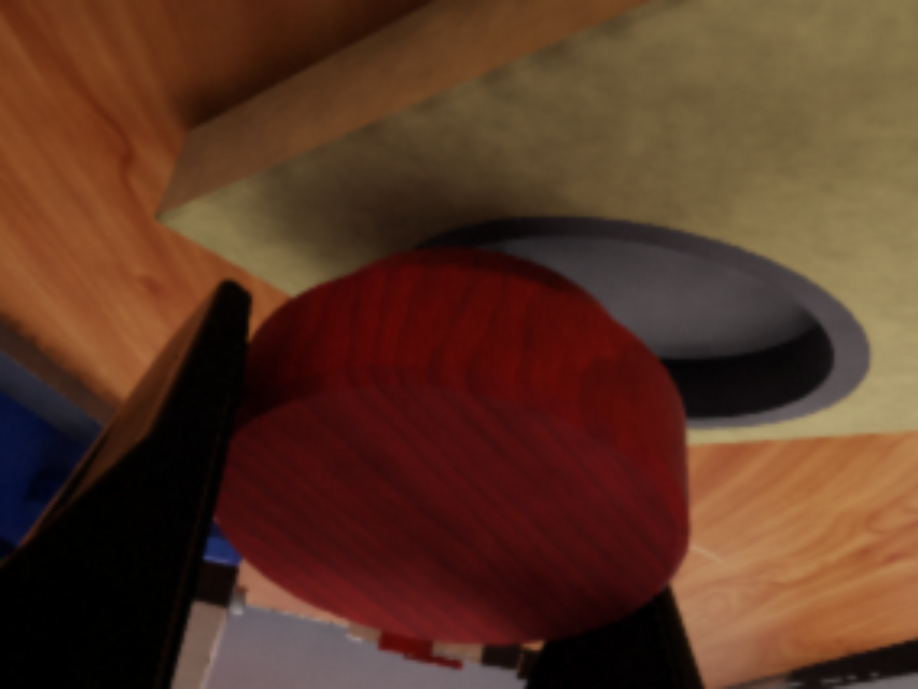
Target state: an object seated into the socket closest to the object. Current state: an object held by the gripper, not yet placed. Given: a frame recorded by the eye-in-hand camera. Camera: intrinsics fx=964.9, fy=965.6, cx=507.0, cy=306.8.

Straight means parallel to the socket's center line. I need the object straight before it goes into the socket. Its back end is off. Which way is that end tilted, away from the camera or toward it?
Toward the camera.

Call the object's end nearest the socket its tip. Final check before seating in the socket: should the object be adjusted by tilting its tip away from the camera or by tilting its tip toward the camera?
It should be adjusted by tilting its tip 20° toward the camera.

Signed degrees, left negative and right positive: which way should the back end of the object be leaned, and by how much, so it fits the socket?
-4°

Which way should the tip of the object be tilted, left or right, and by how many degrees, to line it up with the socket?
Right, 4 degrees

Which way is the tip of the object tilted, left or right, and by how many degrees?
Left, 4 degrees

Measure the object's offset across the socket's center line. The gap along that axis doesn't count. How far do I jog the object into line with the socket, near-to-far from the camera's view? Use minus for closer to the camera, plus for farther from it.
+7.7 mm

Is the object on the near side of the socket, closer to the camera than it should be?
Yes

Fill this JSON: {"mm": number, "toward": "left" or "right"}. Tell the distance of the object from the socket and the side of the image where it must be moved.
{"mm": 20.8, "toward": "right"}
